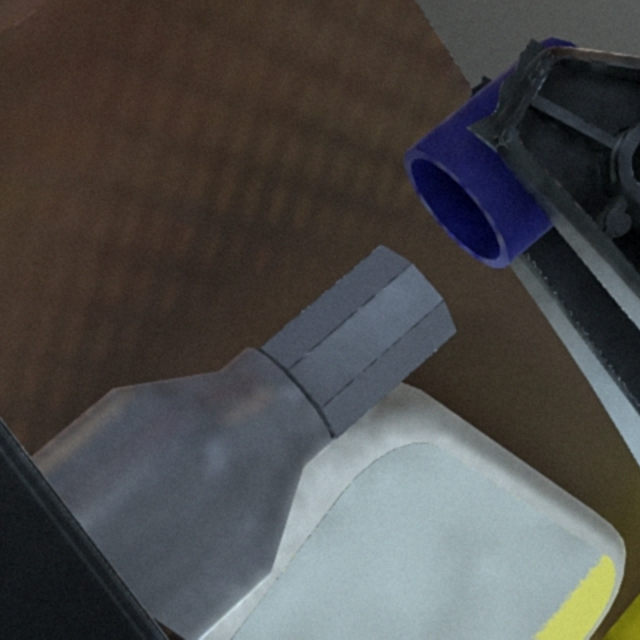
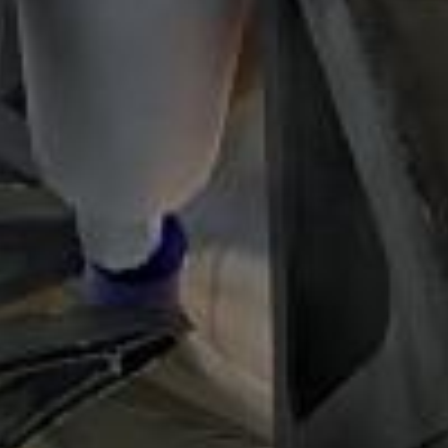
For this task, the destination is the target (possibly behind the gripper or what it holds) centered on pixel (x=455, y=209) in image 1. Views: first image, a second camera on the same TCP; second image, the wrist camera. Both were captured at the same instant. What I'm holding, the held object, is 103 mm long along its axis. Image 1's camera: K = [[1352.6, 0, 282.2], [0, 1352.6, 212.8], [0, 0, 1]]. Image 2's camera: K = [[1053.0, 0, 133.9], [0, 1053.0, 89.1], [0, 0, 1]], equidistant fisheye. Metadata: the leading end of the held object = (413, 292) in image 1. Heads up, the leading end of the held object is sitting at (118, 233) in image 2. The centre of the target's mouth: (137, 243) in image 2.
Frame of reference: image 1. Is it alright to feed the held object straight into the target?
No. Tilt the held object's back end 4 deg away from the camera, pivoting on its leading end. Shift the held object 4.3 mm up in the image and 3.3 mm away from the camera. Then push it straight in.
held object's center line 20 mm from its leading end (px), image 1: (282, 406)
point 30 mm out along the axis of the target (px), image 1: (259, 370)
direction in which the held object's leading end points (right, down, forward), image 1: [0.74, -0.61, 0.28]
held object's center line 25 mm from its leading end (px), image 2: (121, 162)
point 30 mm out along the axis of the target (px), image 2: (144, 150)
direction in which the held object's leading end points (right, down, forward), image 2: [-0.03, 0.53, 0.85]
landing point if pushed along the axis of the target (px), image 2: (117, 263)
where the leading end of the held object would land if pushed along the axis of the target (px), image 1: (485, 231)
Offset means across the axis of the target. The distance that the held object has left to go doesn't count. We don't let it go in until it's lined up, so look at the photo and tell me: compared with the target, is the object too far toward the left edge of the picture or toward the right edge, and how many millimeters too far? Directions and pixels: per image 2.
Toward the left edge, 3.3 mm
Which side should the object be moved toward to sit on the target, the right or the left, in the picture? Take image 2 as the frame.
right
